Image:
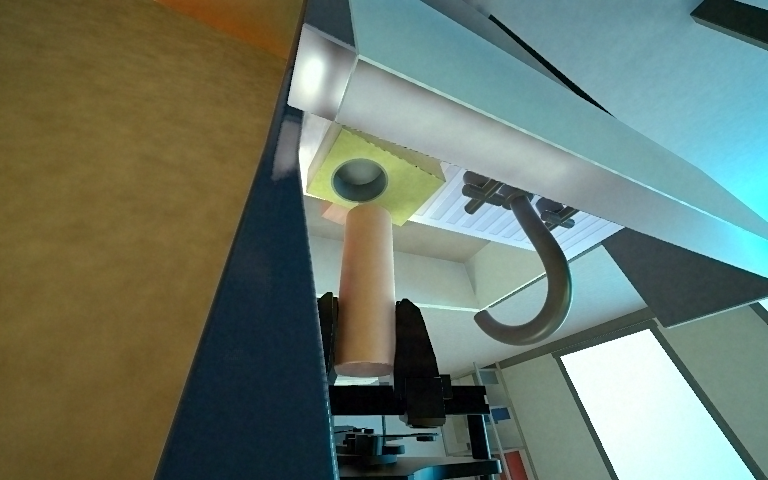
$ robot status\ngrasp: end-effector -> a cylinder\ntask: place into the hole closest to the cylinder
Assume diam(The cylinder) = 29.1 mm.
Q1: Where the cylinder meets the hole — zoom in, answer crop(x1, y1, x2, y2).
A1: crop(140, 80, 490, 430)
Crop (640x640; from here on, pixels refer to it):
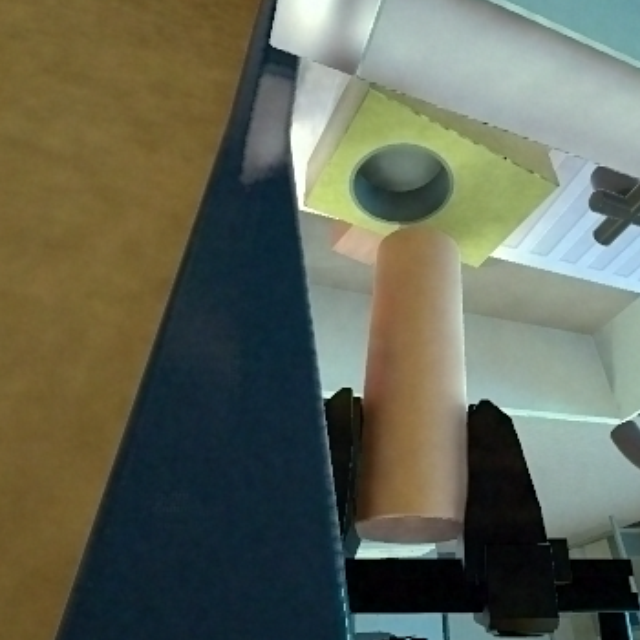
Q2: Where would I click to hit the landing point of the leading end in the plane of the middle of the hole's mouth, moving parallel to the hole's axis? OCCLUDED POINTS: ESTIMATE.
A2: [415, 225]
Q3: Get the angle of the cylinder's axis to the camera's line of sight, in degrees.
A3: 47.7°
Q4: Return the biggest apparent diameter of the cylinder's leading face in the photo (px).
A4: 83 px
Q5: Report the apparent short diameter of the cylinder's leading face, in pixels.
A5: 56 px
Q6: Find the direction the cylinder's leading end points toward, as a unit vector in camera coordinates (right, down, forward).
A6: [-0.02, -0.79, 0.62]
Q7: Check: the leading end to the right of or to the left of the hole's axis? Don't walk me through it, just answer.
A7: right
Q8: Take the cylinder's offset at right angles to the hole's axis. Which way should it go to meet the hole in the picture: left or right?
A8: Left
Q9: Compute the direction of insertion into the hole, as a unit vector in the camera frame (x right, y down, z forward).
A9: [-0.12, -0.80, 0.60]
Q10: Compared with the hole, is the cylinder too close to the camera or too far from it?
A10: Too far
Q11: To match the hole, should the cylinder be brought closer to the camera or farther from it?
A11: Closer
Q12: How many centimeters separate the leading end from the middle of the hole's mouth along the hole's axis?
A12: 1.53 cm
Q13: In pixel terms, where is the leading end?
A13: [418, 256]
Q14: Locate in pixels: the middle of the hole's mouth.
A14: [402, 187]
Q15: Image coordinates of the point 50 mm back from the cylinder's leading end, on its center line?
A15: [415, 384]
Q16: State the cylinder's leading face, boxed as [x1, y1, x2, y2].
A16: [377, 226, 460, 282]
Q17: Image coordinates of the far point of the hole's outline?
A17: [406, 221]
